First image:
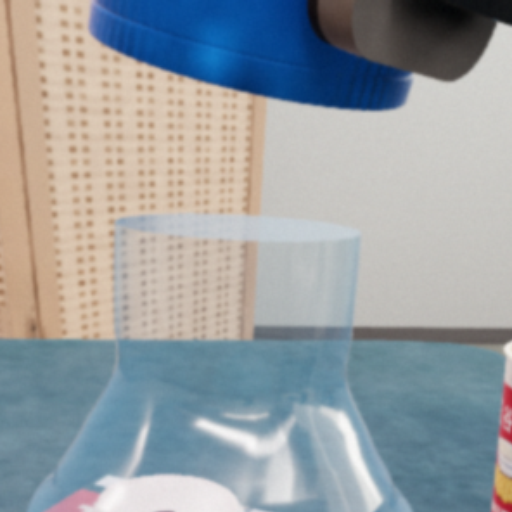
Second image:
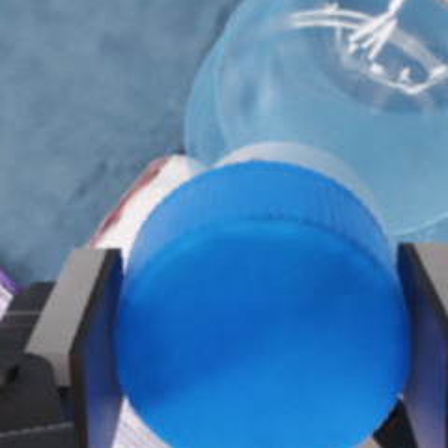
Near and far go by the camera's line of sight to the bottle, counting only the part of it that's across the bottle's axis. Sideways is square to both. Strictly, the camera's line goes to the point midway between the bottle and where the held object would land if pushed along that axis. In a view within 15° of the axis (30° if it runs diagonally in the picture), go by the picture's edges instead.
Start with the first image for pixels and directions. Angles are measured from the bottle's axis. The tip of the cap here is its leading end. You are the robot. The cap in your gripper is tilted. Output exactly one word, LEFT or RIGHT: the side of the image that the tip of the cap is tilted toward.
LEFT
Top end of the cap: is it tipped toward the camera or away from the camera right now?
toward
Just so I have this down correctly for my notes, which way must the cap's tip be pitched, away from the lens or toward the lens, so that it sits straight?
Toward
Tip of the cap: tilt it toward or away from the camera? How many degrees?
Toward, 11°
